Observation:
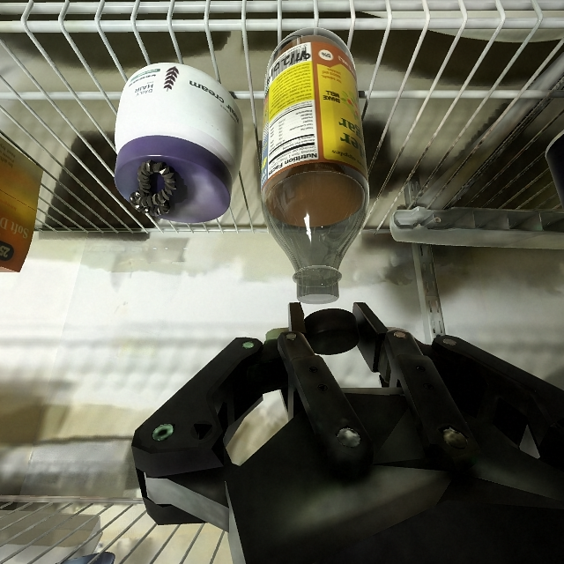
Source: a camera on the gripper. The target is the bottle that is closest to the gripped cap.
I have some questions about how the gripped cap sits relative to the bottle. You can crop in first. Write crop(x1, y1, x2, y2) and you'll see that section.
crop(250, 250, 370, 370)
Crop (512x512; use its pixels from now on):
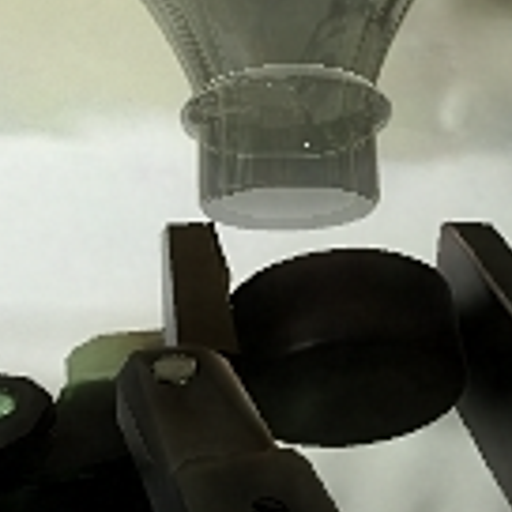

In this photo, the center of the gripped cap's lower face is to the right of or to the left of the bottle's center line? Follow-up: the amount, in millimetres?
6.0 mm right

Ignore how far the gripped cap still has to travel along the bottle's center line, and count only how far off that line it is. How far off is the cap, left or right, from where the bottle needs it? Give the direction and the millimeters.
6.0 mm right

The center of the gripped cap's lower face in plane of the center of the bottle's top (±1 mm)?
no

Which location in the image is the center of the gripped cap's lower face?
[335, 311]

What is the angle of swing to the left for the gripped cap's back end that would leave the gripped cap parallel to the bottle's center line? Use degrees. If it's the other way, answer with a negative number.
5.2

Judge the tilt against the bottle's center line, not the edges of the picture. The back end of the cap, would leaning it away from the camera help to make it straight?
Yes

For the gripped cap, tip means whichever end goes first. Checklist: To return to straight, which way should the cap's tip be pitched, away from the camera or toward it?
The tip should be pitched 20.0° toward the camera.

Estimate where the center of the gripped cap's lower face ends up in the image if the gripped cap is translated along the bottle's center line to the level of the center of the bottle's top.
[332, 208]

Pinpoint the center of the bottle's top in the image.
[287, 211]

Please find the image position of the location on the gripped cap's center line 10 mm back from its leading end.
[345, 379]
